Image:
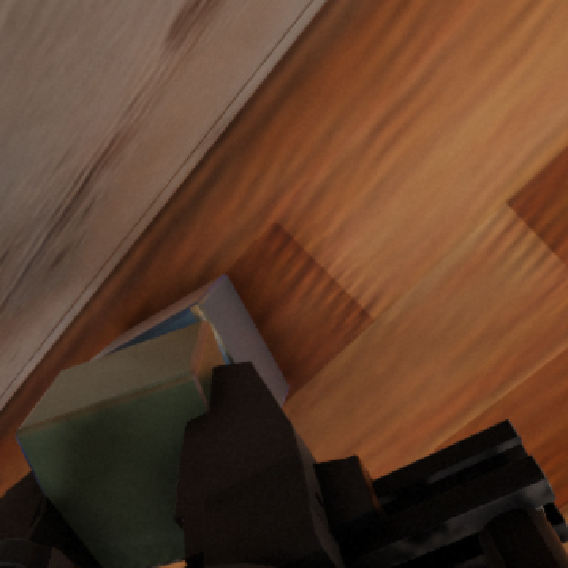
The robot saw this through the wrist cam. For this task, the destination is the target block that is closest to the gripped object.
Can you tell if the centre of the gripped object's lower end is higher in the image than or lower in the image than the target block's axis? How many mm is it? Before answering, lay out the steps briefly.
Leading end at [160, 417], target block at [171, 404]
Gap along the axis ≈ 7.6 mm
Pushed straight on, it lands at [171, 403]
Its miss has a component of 0.9 px up in the image
Scale that way ≈ 4.8 px/mm
Offset = 0.9 / 4.8 = 0.2 mm
=> Higher, 0.2 mm

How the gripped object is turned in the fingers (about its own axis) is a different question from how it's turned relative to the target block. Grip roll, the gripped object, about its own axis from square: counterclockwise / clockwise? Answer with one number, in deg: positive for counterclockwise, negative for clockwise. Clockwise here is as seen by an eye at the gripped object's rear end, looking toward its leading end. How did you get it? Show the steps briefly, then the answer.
Across its leading end, its midline runs from [89, 440] to [236, 392]
Square in the fingers, that would run from [96, 452] to [229, 378]
So it's rolled about 11° clockwise
=> -11

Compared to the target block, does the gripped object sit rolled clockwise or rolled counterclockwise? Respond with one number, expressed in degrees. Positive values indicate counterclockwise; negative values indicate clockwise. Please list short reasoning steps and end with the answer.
Across its leading end, its midline runs from [89, 440] to [236, 392]
Matched to the target block, that would run from [96, 452] to [230, 378]
So it's rolled about 11° clockwise
=> -11

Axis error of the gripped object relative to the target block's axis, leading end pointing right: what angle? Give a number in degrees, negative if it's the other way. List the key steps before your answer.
Leading end at [160, 417]
20 mm back along its center line: [146, 462]
If it were straight, that would be at [128, 460]
The difference has a component of 17.3 px right
At about 5.88 px/mm, that's 17.3 / 5.88 = 2.9 mm
Its rear end leans asin(2.9 / 20) = 8° that way, so its leading end points left
=> -8
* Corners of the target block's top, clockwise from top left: [72, 373], [196, 301], [273, 436], [149, 493]
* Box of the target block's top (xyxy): [72, 301, 273, 493]
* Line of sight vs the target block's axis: 25°
